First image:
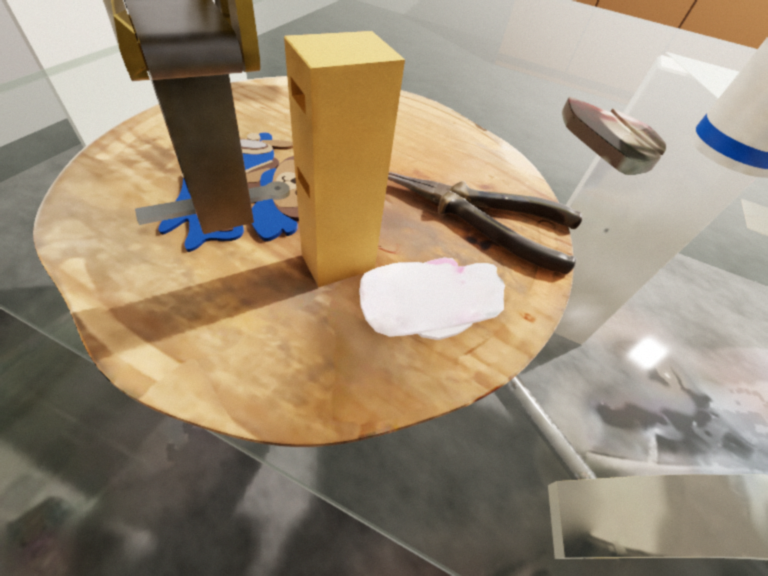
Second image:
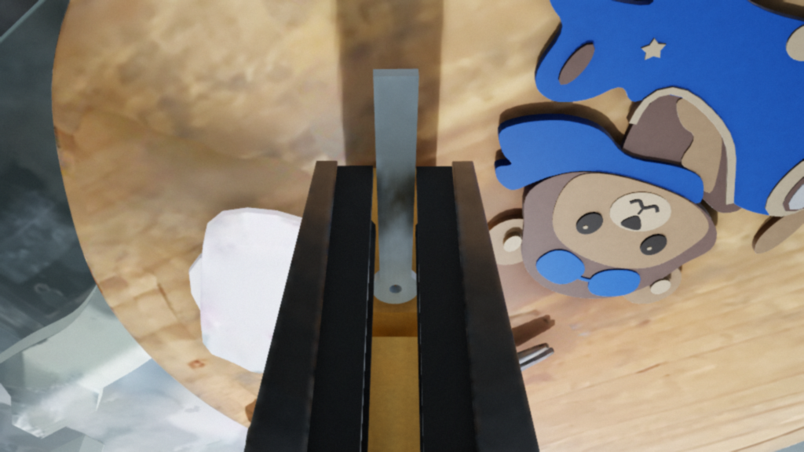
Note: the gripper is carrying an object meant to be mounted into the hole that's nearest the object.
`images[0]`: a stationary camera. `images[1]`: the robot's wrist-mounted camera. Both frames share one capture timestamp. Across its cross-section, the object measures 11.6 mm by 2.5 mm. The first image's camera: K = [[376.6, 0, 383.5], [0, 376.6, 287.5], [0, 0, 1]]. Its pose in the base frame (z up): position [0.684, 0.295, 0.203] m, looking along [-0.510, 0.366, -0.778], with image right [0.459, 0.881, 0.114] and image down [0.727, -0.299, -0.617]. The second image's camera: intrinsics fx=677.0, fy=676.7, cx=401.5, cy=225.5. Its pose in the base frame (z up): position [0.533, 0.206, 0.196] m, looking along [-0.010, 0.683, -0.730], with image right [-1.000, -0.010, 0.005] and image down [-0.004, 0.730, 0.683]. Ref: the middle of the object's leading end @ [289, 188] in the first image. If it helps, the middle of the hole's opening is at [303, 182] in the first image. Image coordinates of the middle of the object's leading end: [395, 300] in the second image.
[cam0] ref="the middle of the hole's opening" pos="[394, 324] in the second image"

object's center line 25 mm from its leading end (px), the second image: [395, 230]
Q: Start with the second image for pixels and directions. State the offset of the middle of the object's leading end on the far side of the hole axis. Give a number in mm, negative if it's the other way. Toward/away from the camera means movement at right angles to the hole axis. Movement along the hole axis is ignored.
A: +2.0
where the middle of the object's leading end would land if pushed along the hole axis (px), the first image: [303, 185]
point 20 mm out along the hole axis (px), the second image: [394, 271]
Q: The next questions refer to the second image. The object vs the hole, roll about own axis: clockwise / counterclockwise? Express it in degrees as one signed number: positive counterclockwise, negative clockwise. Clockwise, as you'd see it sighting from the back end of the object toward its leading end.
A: +2
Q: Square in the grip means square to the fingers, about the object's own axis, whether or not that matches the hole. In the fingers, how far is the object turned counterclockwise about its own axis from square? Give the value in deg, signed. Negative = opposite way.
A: +2
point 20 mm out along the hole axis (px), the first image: [263, 190]
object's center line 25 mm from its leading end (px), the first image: [236, 198]
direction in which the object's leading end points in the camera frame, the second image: [-0.01, 0.71, 0.70]
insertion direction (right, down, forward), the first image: [0.88, -0.30, 0.37]
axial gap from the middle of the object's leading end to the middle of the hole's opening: 7.3 mm
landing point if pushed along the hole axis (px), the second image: [395, 318]
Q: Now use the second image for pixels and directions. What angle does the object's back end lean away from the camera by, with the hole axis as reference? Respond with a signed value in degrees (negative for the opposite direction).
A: -1
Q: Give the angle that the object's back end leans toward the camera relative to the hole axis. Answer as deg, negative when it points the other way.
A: +1
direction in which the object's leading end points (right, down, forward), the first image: [0.88, -0.28, 0.39]
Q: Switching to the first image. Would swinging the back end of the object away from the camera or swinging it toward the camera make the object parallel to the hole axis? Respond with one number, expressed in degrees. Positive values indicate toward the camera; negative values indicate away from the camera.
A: -1
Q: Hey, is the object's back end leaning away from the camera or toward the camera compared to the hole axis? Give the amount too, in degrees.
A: toward, 1°
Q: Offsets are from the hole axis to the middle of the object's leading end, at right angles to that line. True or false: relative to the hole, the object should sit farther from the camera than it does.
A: False
